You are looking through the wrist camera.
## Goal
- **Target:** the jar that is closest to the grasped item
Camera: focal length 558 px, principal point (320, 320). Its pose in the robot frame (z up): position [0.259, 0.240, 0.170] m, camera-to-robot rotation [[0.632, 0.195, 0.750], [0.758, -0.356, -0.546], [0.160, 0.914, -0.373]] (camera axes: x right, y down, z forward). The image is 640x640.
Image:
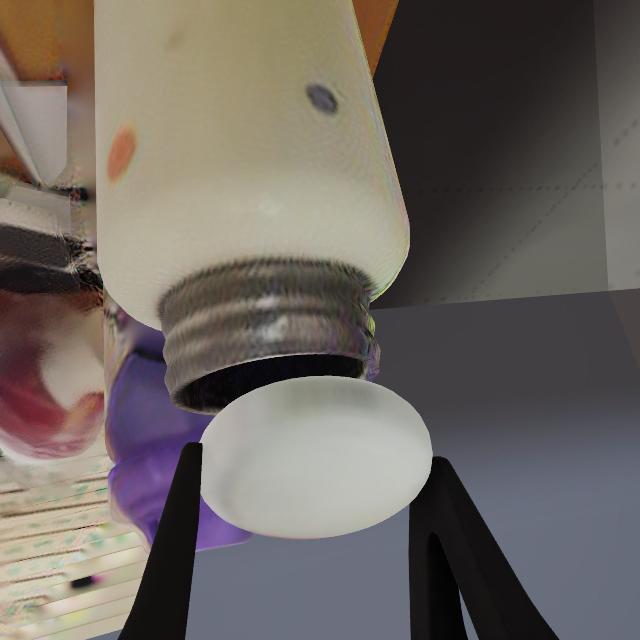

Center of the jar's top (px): (277, 387)
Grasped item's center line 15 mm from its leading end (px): (318, 497)
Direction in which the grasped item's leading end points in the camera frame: [-0.09, -0.71, 0.70]
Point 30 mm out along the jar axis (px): (296, 526)
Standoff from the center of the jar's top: 11.3 mm
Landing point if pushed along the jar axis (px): (304, 387)
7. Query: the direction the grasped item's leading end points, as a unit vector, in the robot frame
[0.33, -0.20, -0.92]
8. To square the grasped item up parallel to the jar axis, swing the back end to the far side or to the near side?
Far side
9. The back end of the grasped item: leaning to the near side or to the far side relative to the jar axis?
Near side
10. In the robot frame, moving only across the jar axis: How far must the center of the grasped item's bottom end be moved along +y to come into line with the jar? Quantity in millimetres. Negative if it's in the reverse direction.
-2.7
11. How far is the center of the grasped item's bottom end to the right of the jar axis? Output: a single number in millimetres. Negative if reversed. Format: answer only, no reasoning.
+6.1
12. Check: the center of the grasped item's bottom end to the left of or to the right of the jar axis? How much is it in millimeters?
Right, 6.1 mm
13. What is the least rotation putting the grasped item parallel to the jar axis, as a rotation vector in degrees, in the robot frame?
[12, 19, 0]
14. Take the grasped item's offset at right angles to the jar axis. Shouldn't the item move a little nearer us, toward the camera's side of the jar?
Yes
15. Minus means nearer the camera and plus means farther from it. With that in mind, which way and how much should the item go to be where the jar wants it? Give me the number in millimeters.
-3.0 mm
